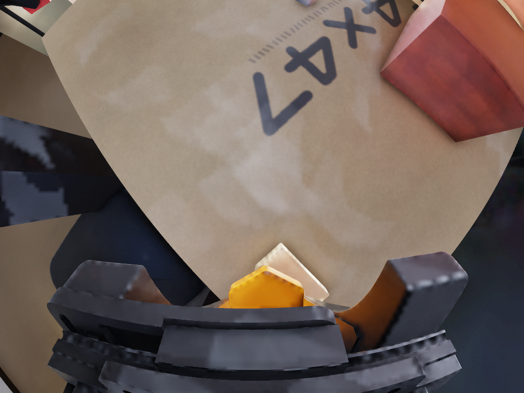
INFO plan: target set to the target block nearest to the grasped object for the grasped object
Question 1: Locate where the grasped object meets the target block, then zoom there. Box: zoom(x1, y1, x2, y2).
zoom(150, 190, 340, 380)
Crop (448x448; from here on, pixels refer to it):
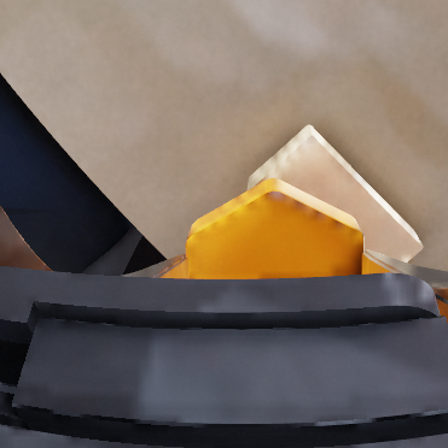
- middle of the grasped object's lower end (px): (275, 264)
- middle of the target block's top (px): (338, 222)
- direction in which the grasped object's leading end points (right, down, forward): [0.00, 0.06, 1.00]
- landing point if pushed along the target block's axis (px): (274, 233)
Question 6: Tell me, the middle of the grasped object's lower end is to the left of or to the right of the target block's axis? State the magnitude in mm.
21.4 mm left
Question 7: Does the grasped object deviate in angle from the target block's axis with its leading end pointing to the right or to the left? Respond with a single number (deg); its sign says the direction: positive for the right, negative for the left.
-1.4
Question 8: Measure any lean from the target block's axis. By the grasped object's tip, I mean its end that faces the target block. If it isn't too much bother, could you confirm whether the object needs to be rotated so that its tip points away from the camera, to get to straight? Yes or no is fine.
No
